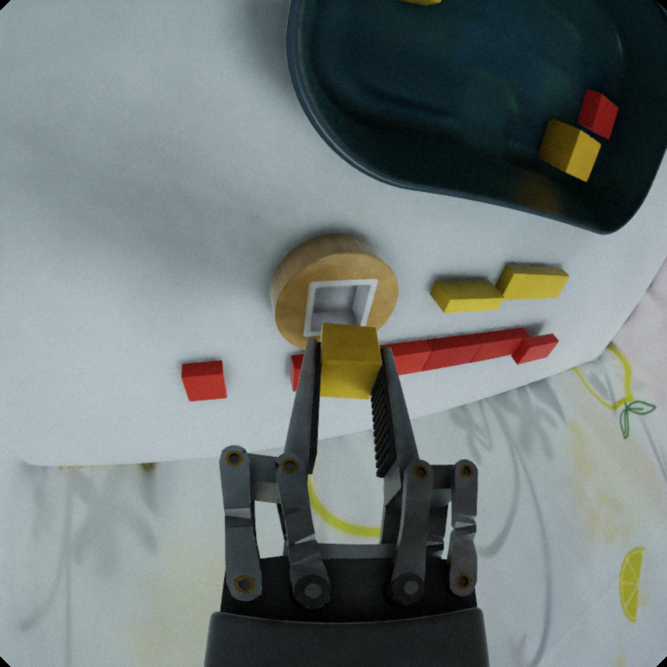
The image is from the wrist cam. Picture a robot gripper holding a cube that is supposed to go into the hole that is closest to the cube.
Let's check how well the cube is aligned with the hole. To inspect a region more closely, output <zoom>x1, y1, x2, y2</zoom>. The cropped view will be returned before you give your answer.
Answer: <zoom>250, 250, 400, 400</zoom>
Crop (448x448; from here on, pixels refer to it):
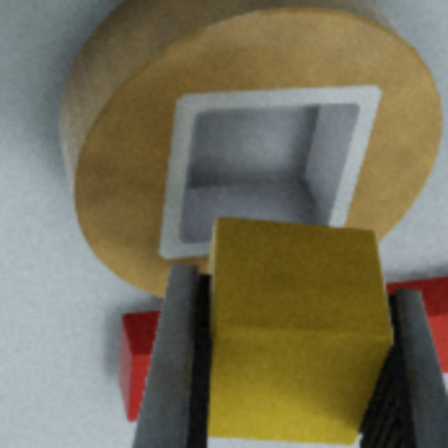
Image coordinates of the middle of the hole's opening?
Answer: (266, 175)
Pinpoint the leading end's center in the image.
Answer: (284, 279)
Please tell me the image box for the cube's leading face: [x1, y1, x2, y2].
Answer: [199, 211, 377, 338]
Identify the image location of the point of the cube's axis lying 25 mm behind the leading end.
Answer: (290, 384)
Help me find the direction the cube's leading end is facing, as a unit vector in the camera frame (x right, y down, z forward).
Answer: [-0.01, -0.68, 0.73]
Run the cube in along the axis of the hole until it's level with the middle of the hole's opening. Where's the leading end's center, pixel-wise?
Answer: (258, 217)
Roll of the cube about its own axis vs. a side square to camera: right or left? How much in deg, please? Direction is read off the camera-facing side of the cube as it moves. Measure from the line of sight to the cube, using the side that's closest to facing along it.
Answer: Right, 11 degrees
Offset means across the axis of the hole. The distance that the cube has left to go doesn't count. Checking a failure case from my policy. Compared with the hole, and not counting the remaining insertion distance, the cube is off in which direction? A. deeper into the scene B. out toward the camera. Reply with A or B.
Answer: A
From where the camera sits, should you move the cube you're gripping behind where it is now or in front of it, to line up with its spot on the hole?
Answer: In front
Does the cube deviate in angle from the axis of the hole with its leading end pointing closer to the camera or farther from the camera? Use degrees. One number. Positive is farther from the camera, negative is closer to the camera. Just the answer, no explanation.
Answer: 8
